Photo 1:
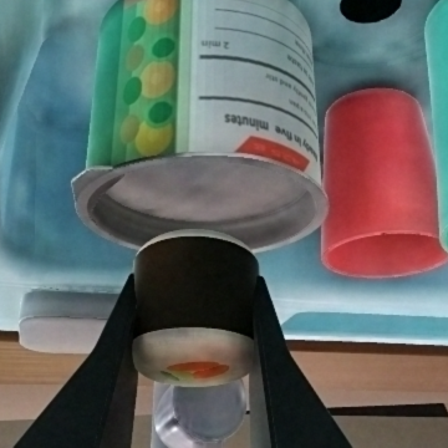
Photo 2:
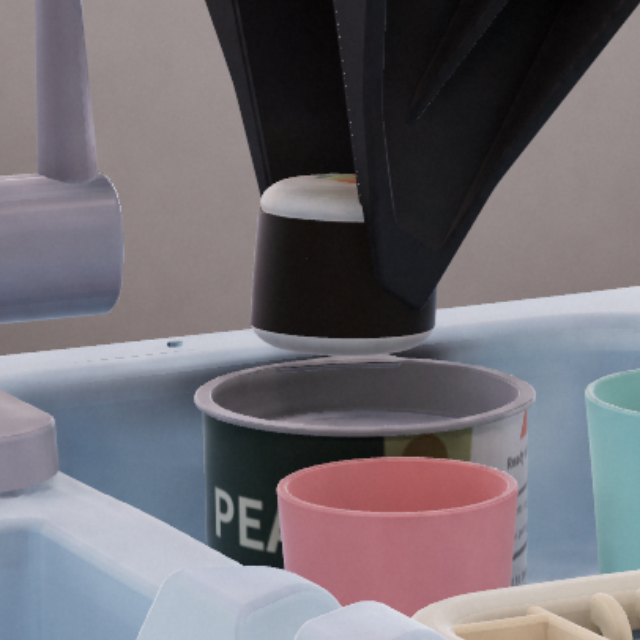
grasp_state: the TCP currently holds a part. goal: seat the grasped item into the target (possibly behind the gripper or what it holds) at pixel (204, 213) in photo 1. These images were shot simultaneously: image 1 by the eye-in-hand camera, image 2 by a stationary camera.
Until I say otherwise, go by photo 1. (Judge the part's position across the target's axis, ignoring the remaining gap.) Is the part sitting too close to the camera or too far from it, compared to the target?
Too far
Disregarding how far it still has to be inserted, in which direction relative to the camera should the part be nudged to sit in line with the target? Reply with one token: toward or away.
toward
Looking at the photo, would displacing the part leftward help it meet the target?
No
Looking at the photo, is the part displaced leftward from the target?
Yes
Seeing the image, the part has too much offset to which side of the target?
The left
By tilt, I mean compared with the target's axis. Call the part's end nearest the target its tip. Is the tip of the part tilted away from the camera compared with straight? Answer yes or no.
yes
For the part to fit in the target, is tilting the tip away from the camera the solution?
No
